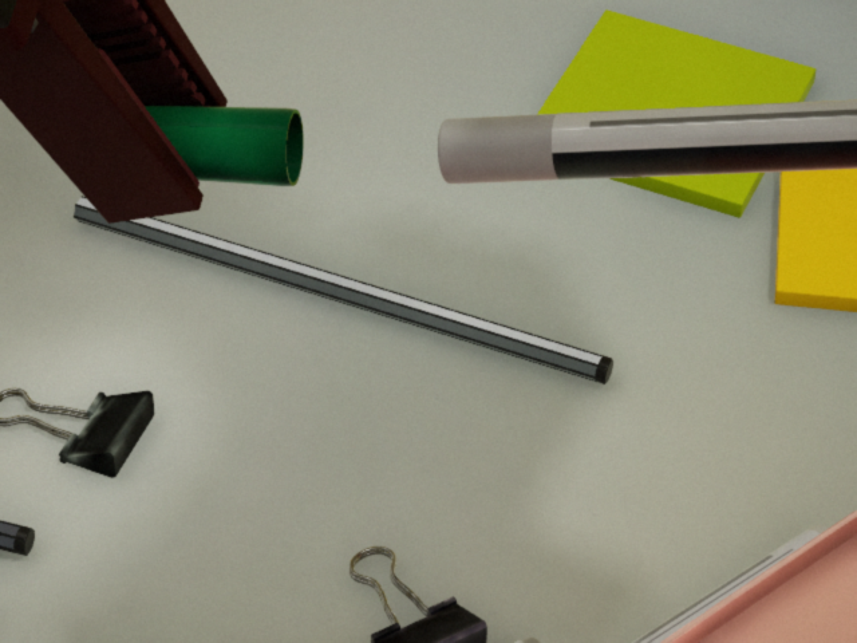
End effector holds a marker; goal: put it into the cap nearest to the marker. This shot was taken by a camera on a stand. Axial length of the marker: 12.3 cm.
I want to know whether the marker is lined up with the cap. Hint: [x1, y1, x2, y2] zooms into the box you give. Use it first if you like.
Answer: [180, 0, 650, 470]
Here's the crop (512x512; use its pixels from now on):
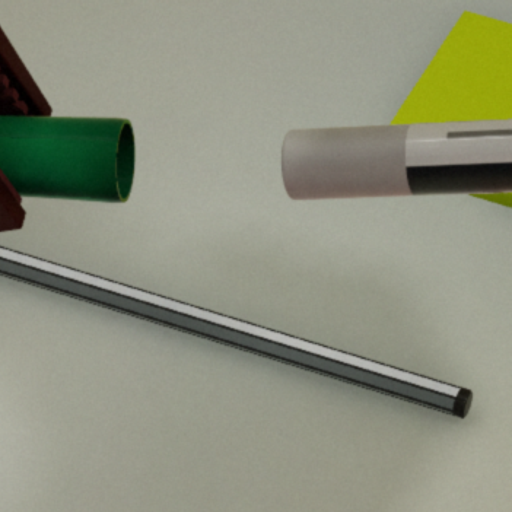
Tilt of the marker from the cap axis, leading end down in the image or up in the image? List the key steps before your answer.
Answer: Leading end at (289, 165)
30 mm back along its center line: (445, 158)
If it were straight, that would be at (447, 171)
The difference has a component of 13.3 px up in the image
At about 5.39 px/mm, that's 13.3 / 5.39 = 2.5 mm
Its back end leans asin(2.5 / 30) = 5° that way, so its leading end points down in the image
Final answer: down
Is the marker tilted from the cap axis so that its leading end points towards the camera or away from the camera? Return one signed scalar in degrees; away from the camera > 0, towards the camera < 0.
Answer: 6
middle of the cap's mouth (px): (125, 161)
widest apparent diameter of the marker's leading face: 71 px
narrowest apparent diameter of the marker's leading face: 19 px
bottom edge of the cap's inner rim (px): (124, 199)
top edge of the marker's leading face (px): (288, 129)
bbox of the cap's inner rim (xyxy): [116, 123, 134, 198]
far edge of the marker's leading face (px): (299, 165)
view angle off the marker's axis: 74°
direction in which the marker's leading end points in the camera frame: [-0.96, 0.02, 0.28]
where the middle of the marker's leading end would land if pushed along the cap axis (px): (128, 158)
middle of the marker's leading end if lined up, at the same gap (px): (287, 168)
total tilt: 7°
